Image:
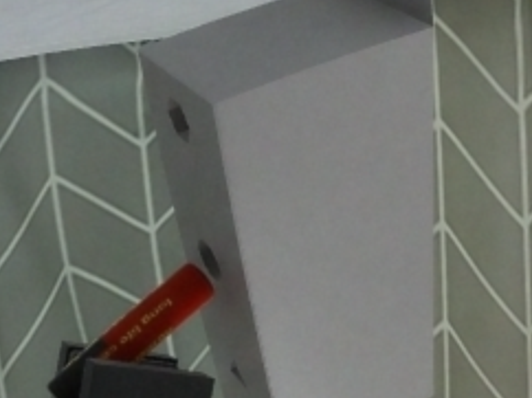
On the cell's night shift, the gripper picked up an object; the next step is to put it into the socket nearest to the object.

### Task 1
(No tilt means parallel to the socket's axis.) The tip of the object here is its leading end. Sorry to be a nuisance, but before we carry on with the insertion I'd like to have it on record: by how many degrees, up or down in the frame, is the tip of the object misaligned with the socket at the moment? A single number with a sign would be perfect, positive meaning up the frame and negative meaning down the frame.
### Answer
+13°

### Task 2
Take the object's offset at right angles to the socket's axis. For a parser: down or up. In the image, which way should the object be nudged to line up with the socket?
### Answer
up

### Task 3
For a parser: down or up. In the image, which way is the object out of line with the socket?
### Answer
down
